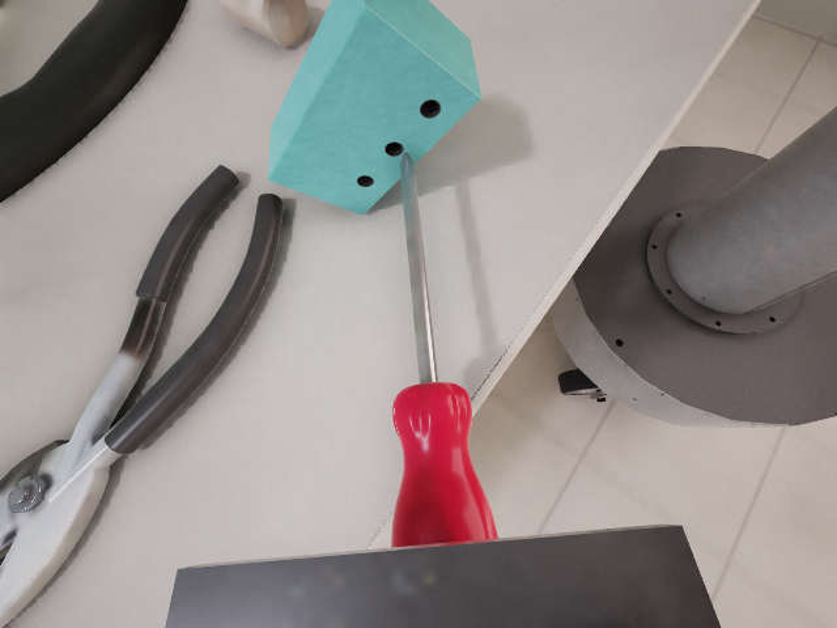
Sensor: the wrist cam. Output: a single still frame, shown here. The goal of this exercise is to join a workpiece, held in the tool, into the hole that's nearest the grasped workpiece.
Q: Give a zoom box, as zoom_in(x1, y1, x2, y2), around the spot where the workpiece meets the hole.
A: zoom_in(340, 100, 480, 240)
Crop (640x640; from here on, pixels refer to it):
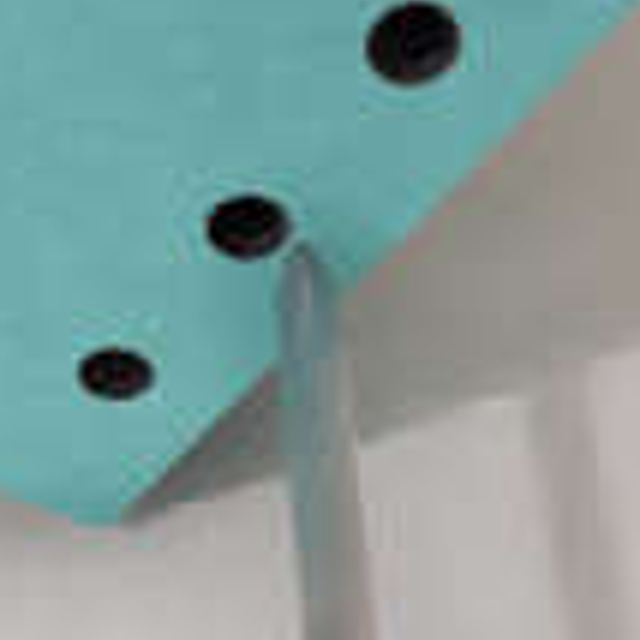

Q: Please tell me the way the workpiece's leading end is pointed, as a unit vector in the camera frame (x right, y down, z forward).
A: [-0.09, -0.93, 0.35]

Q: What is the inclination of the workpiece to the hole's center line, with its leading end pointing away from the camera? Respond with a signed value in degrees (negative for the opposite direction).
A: 1

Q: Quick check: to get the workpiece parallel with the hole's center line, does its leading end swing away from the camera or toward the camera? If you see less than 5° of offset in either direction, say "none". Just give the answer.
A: none

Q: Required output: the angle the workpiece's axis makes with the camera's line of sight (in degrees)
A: 45

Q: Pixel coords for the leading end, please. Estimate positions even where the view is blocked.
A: x=300, y=245

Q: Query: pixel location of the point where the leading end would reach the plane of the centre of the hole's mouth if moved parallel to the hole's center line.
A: x=298, y=223

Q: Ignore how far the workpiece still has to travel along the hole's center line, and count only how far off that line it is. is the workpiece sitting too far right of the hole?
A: yes

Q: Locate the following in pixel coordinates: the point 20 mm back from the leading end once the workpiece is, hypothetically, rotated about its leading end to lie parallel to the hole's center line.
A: x=317, y=435

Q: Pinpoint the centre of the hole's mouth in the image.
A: x=247, y=228
